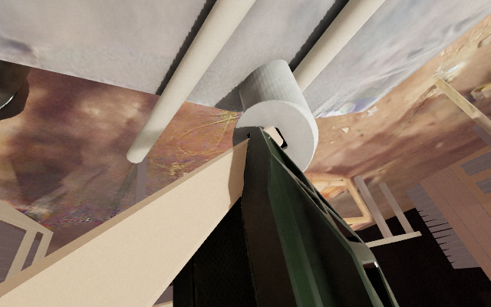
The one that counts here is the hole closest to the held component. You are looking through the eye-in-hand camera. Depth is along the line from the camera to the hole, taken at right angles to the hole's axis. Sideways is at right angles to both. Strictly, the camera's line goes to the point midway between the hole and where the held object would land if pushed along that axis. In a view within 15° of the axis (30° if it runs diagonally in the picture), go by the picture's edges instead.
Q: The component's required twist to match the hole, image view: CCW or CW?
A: CW
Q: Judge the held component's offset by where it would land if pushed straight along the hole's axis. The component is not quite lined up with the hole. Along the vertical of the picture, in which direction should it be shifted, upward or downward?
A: Downward
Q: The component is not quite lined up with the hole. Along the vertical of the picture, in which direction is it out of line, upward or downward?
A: Upward
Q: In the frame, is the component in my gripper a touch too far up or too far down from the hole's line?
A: up
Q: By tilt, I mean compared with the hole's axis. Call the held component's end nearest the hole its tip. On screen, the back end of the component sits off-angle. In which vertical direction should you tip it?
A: Up
